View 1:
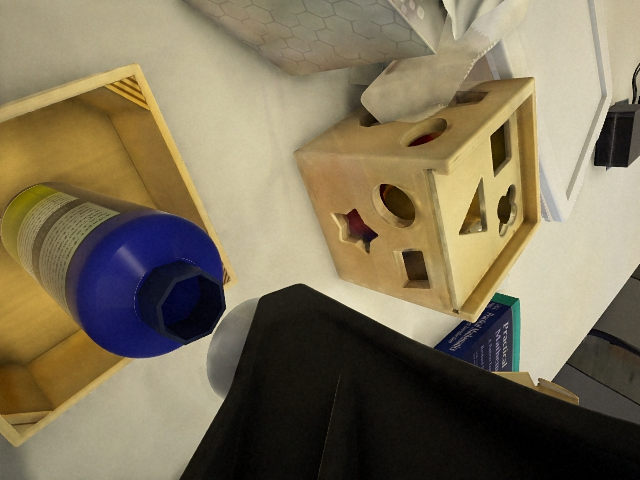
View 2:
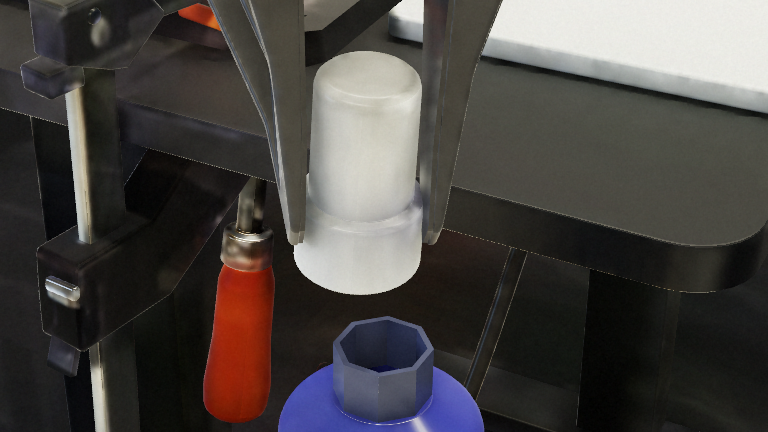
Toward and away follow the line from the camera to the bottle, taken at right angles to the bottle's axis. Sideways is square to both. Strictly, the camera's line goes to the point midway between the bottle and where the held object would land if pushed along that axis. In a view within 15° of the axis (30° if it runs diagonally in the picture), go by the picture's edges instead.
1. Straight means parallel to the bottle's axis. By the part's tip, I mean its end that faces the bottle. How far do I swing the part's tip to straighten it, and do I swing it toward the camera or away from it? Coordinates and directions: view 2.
4°, toward the camera
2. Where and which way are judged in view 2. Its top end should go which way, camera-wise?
Away from the camera.
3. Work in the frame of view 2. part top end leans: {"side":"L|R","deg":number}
{"side":"R","deg":2}
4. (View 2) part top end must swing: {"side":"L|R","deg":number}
{"side":"L","deg":2}
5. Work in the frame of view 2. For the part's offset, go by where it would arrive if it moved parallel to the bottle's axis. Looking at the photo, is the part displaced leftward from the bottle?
Yes
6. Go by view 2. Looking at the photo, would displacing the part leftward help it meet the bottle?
No
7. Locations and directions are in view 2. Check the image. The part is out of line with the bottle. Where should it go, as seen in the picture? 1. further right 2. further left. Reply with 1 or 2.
1
